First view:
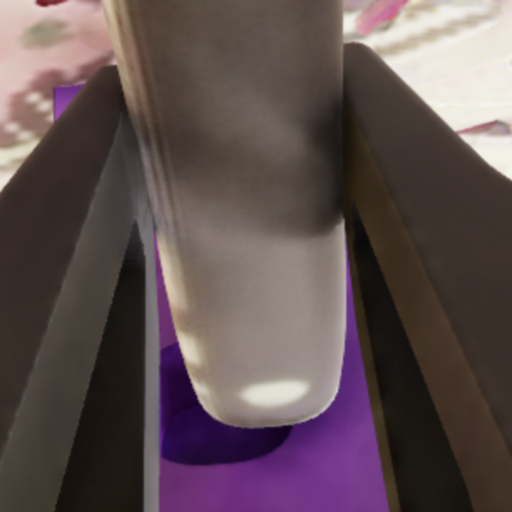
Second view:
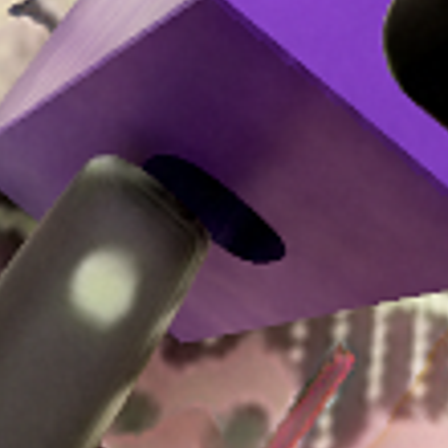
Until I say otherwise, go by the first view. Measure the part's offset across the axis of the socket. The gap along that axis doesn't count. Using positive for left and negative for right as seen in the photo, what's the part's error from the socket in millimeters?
-7.0 mm
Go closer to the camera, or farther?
Closer.
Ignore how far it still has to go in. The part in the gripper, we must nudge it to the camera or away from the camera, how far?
To the camera, 1.1 mm.
